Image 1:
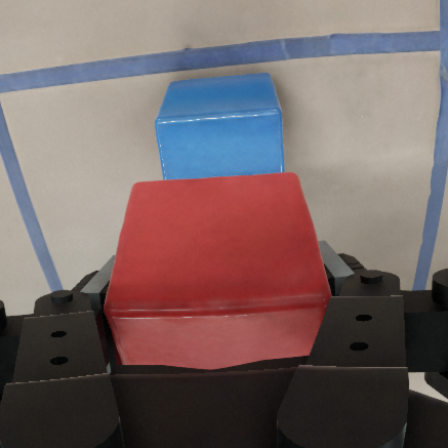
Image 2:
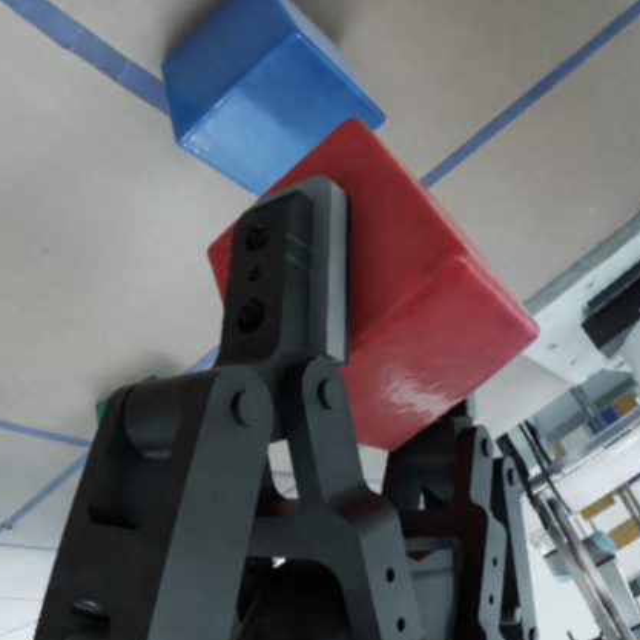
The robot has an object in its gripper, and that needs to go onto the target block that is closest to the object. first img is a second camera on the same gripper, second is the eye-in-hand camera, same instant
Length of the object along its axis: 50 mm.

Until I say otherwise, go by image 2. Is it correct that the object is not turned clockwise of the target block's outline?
No

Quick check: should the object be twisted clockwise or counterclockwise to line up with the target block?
counterclockwise

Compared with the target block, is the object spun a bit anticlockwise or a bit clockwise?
clockwise

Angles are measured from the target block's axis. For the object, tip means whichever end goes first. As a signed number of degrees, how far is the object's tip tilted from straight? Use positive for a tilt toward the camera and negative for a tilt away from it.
-4°

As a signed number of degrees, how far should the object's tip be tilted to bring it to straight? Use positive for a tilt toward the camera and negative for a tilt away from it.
+4°

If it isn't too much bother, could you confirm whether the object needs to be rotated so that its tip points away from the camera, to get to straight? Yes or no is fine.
No

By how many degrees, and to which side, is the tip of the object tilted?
4° to the left

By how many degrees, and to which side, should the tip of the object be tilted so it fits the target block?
4° to the right

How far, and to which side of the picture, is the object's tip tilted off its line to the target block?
4° to the left
